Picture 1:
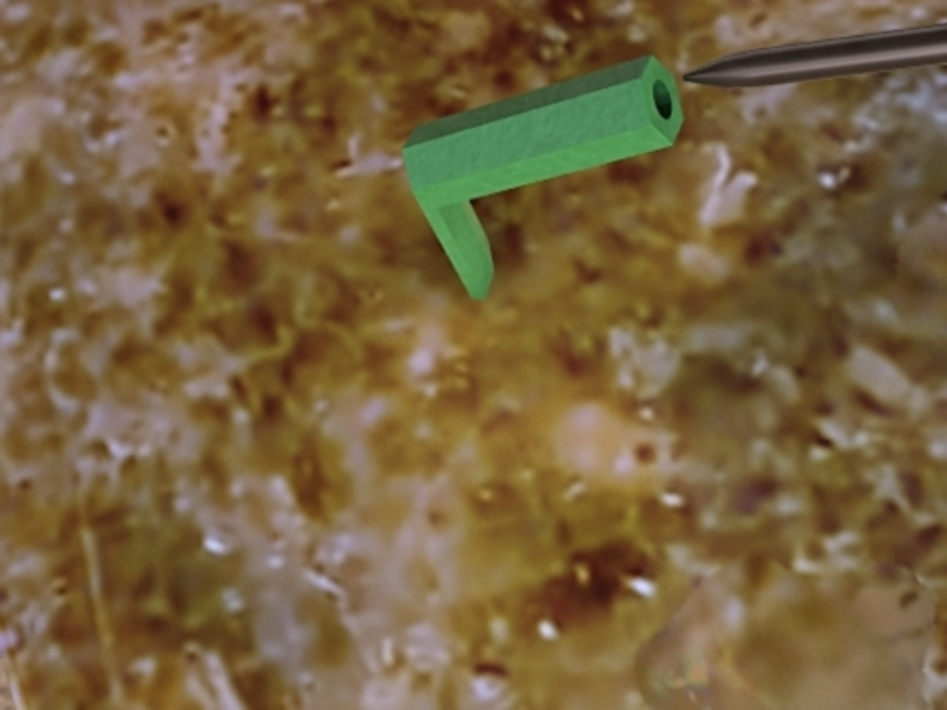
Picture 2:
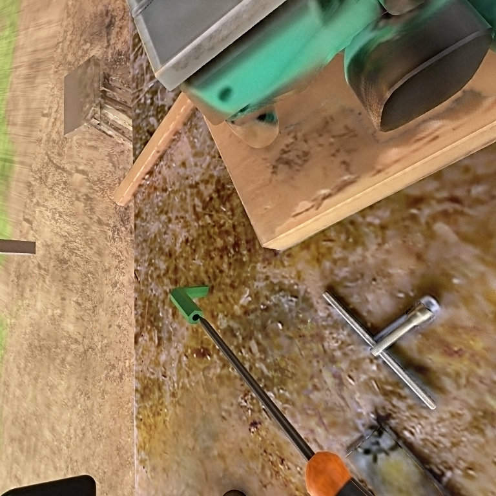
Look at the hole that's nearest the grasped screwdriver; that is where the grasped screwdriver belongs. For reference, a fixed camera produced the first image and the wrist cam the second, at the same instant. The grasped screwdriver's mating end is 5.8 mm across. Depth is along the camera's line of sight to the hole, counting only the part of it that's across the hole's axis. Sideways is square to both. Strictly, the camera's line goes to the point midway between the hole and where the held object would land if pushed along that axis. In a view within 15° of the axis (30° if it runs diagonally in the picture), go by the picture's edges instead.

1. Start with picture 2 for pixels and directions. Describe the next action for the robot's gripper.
Swing the grasped screwdriver's back end 8.2° towards the camera, pivoting on its leading end. Shift the grasped screwdriver 2.6 mm left and 1.5 mm away from the camera. Then guide it straight in.
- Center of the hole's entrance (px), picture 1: [662, 99]
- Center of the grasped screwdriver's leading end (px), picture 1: [684, 77]
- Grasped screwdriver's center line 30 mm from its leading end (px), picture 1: [875, 52]
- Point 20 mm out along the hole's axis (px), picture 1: [781, 65]
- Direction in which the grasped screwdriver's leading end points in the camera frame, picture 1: [-0.87, 0.03, 0.50]
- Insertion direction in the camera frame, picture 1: [-0.82, 0.16, 0.55]
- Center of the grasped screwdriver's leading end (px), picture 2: [199, 316]
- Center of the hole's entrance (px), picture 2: [195, 317]
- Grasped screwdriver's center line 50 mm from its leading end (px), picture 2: [232, 358]
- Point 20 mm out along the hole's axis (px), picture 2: [206, 330]
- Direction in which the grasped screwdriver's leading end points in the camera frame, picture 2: [-0.59, -0.41, 0.70]
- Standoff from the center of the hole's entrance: 3.6 mm
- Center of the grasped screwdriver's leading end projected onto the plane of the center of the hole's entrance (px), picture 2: [197, 314]
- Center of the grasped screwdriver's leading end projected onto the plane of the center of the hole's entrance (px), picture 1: [663, 83]
